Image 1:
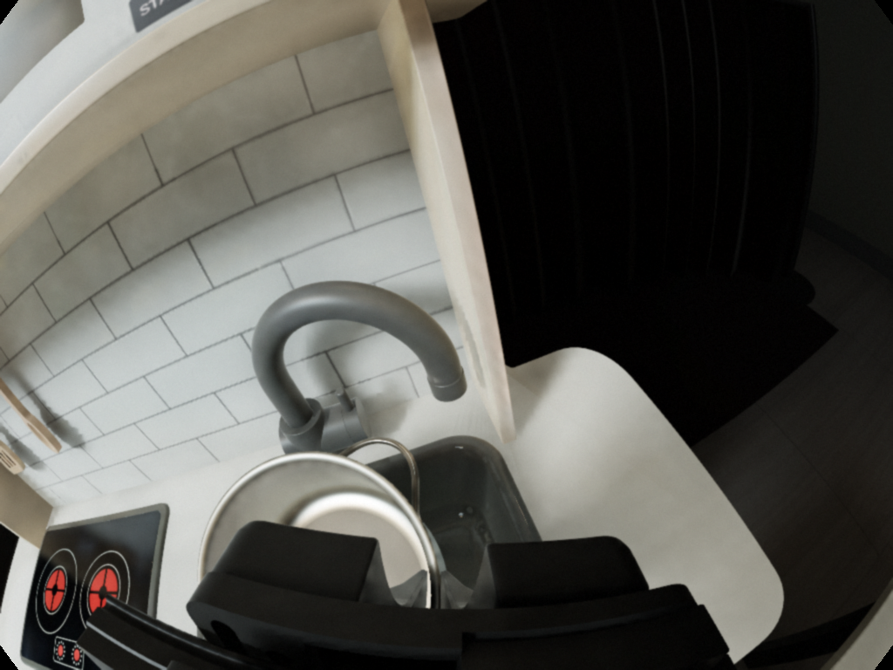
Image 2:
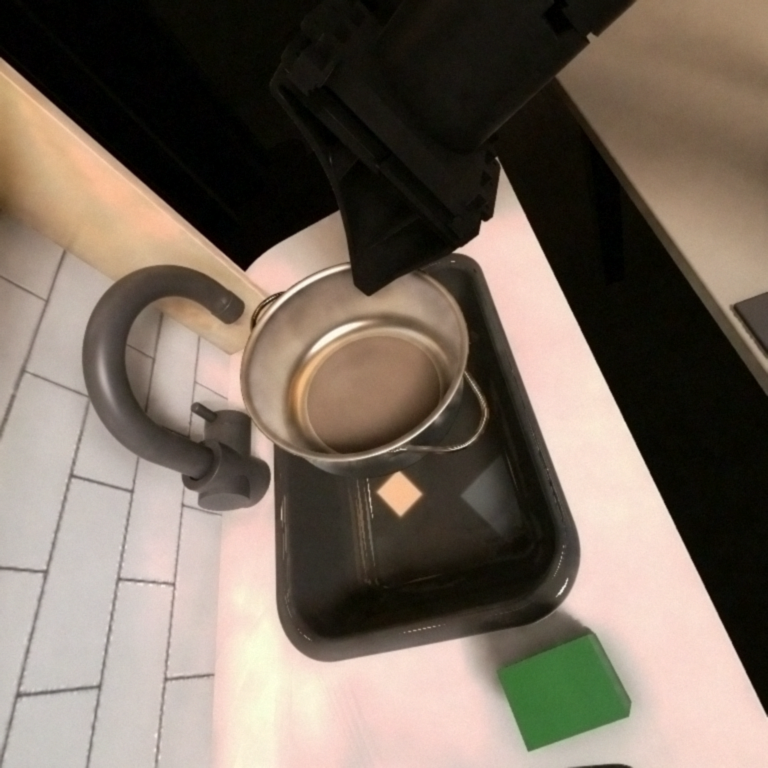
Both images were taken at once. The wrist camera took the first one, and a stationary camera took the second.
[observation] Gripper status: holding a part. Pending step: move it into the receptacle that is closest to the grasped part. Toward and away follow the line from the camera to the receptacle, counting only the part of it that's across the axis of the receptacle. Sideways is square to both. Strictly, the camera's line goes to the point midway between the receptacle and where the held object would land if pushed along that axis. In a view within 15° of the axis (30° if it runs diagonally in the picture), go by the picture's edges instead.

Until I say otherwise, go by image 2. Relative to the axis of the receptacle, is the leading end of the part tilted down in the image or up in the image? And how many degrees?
11° down
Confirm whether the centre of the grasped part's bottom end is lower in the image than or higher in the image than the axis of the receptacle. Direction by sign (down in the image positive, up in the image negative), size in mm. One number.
-11.2
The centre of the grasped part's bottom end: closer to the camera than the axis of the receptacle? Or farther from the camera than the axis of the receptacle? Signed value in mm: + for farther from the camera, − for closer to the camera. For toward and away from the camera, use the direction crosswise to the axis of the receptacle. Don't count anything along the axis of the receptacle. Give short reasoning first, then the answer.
Image 2: leading end at x=372, y=393, receptacle at x=386, y=427
Image 1: leading end at x=347, y=583, receptacle at x=340, y=592
Let g be the gap along the axis, d the offset away from image 2's camera, and s the offset downward in image 2
s ≈ -11.2 mm
In image 2 it looks 19.9 mm out along the axis: 0.56 g + 0.83 d + 0.03 s = 19.9
In image 1 it looks -1.3 mm out along the axis: 0.5 g - 0.25 d + 0.83 s = -1.3
Solving: g = 21.1 mm, d = 10.2 mm
Answer: 10.2
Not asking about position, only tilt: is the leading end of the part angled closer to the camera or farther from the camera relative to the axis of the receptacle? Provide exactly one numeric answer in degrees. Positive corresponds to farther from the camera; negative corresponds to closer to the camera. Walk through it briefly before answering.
Leading end at x=372, y=393
50 mm back along its center line: x=350, y=349
If it were straight, that would be at x=327, y=355
The difference has a component of 12.1 px closer to the camera
At about 1.36 px/mm, that's 12.1 / 1.36 = 8.9 mm
Its rear end leans asin(8.9 / 50) = 10° that way, so its leading end points farther from the camera
Answer: 10
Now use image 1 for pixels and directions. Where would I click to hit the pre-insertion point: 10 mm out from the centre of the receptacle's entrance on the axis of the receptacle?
x=332, y=588
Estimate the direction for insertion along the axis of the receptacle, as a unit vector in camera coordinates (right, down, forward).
[0.23, 0.76, 0.61]
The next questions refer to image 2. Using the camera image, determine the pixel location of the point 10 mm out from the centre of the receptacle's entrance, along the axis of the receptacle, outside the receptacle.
x=379, y=422
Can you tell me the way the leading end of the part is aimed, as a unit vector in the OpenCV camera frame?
[0.21, 0.47, 0.86]
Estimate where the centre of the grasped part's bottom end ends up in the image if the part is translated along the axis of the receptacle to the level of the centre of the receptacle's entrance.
x=387, y=406
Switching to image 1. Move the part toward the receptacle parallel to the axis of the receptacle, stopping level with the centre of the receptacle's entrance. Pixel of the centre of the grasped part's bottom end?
x=363, y=592
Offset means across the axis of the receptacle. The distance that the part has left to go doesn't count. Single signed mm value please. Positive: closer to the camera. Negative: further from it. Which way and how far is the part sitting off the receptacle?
13.5
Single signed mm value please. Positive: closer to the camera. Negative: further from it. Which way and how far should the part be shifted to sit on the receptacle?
-13.5
